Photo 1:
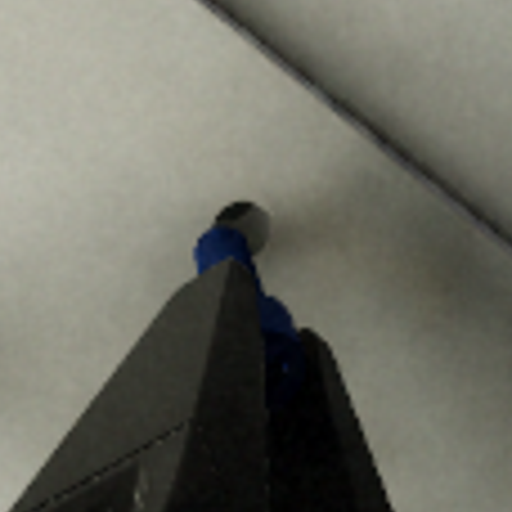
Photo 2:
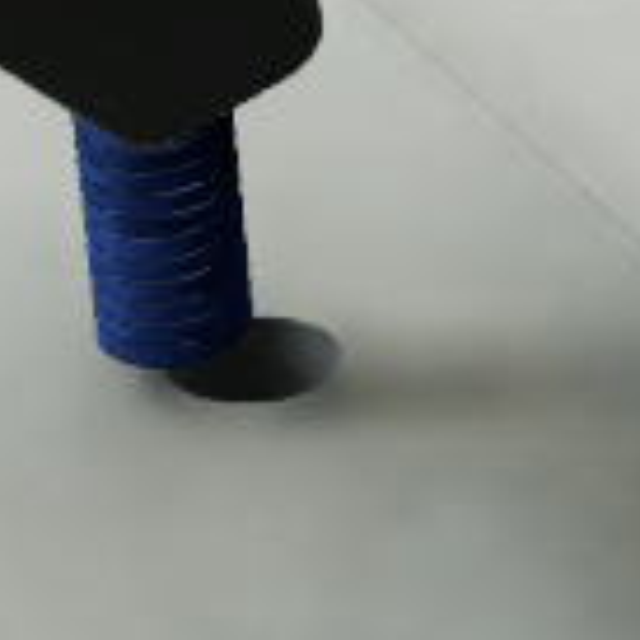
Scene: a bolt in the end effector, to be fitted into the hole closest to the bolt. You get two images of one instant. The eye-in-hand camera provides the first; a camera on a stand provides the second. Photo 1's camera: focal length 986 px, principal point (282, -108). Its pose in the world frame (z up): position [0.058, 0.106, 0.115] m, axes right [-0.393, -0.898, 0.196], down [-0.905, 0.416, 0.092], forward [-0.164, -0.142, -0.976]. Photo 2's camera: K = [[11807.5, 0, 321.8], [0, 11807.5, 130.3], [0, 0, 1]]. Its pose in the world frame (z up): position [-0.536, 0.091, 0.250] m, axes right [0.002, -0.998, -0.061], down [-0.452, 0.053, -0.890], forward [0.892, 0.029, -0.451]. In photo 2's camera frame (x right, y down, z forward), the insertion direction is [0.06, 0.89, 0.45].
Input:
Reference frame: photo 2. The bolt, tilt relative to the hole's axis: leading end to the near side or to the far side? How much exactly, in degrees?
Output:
6° to the far side
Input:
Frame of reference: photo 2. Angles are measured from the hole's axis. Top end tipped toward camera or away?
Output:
toward
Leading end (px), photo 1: (220, 248)
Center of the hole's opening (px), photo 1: (241, 230)
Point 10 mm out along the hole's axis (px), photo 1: (252, 260)
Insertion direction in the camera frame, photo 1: [-0.20, -0.09, 0.98]
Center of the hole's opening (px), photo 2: (255, 357)
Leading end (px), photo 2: (174, 324)
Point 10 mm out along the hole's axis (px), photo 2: (242, 181)
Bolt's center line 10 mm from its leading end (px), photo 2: (157, 159)
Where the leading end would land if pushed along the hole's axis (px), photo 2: (177, 361)
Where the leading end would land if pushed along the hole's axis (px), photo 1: (218, 242)
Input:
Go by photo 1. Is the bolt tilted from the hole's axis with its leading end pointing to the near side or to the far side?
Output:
Near side
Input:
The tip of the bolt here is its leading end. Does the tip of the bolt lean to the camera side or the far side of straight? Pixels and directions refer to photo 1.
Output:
It leans to the camera side, by 6°.
